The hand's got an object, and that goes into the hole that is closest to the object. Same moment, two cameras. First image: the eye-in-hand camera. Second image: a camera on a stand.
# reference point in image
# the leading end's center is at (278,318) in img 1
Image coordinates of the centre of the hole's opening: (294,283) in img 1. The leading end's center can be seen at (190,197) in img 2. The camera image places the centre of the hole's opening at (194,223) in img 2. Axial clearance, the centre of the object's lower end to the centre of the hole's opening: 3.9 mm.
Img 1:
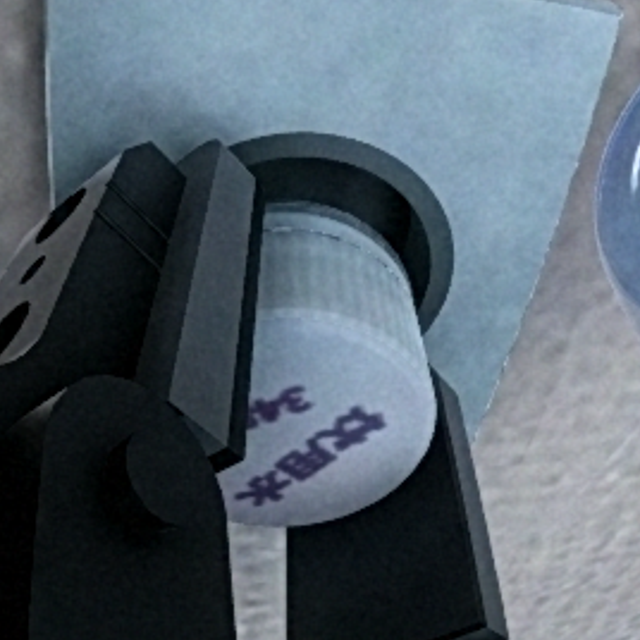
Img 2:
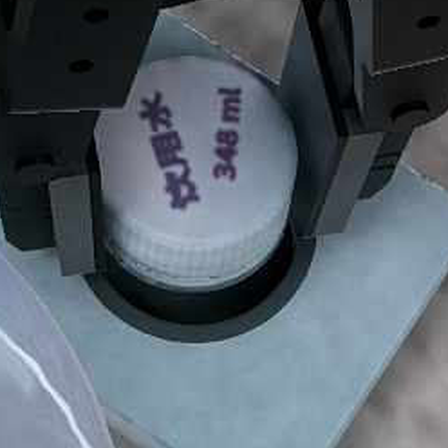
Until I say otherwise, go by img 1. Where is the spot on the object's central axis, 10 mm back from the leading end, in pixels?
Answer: (281,376)

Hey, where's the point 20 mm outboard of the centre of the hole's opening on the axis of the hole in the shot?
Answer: (314,405)

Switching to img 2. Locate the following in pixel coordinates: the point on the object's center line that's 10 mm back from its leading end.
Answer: (194,173)

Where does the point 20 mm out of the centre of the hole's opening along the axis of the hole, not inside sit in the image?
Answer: (197,178)

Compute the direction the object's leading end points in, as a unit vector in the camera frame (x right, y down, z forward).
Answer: [-0.14, 0.34, 0.93]

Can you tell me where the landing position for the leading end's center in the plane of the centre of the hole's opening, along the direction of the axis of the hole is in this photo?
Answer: (190,205)

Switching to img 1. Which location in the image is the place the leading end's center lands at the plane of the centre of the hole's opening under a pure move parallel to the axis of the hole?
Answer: (275,297)

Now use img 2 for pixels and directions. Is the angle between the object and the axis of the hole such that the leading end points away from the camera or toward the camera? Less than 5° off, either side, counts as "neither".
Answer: neither

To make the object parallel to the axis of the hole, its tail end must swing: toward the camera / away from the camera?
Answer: toward

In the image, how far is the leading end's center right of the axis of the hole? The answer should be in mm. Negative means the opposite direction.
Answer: -1

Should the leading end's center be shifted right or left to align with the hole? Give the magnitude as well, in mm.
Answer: 1 mm right

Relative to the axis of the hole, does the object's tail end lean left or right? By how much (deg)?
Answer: 3° right

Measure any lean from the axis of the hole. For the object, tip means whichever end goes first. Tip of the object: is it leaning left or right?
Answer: Left.

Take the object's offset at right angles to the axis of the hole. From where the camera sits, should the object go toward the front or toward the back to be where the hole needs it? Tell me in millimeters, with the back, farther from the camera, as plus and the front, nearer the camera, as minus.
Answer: -3 mm

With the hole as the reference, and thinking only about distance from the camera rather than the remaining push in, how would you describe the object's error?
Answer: Further from the camera than the target

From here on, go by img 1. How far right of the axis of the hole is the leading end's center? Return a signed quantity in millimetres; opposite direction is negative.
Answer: -2

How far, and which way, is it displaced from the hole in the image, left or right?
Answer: 2 mm left

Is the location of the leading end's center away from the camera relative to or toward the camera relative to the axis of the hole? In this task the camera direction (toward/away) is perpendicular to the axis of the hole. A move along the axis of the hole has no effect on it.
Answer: away

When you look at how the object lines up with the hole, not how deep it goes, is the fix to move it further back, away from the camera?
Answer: No
